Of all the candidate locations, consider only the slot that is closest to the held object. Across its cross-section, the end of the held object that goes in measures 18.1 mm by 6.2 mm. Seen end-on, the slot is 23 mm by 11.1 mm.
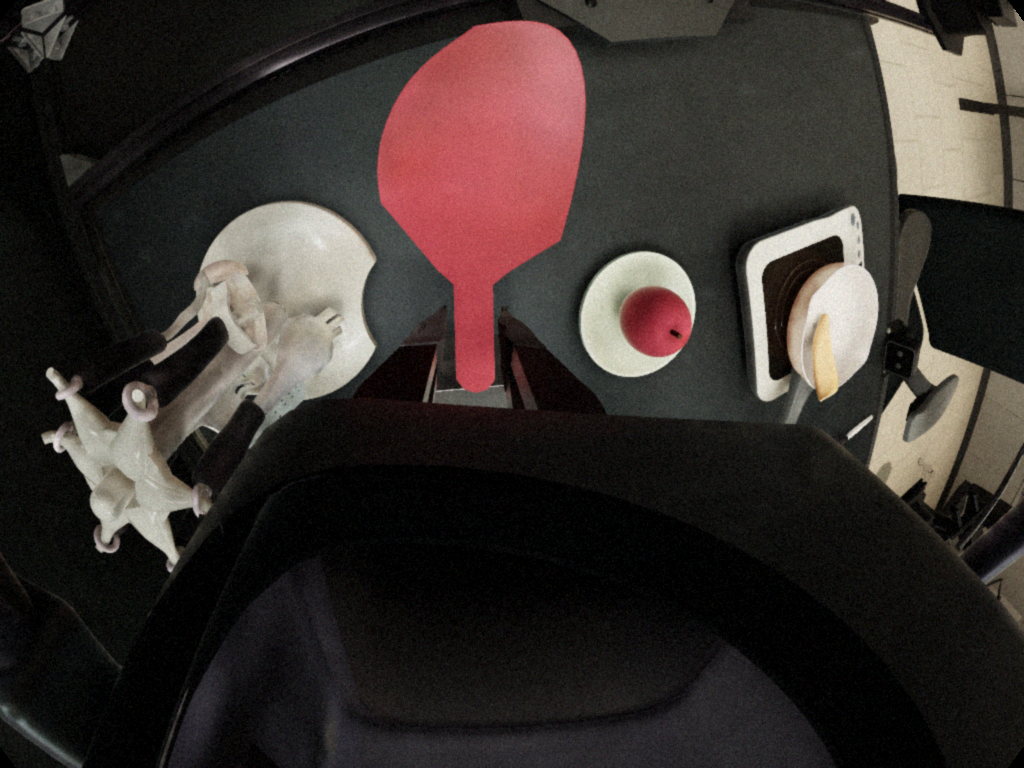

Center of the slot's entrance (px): (462, 366)
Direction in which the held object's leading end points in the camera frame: [-0.10, 0.57, 0.82]

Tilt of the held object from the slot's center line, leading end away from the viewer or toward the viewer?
Away
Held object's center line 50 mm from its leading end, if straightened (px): (477, 308)

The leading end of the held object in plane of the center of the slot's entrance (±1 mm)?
No
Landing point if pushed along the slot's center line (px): (474, 401)
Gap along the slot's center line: 11.1 mm

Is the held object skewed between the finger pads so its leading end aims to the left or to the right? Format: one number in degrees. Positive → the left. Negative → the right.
-1.4
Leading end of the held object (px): (474, 387)

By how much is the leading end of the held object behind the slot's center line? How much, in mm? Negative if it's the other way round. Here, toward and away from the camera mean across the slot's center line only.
-22.6

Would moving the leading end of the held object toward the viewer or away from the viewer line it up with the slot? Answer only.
Away

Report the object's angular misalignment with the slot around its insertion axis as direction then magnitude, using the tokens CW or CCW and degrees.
CW 9.1

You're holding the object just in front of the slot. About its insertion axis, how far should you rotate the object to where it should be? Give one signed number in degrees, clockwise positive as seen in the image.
-9.1°
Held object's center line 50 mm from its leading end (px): (479, 315)
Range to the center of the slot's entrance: 23.1 cm

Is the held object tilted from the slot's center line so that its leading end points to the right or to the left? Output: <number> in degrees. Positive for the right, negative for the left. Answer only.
-0.9

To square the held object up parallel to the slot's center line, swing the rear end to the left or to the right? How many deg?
Left, 0.9°

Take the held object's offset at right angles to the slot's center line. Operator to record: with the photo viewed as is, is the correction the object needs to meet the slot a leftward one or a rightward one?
Leftward
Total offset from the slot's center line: 23.4 mm
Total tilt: 4.4°
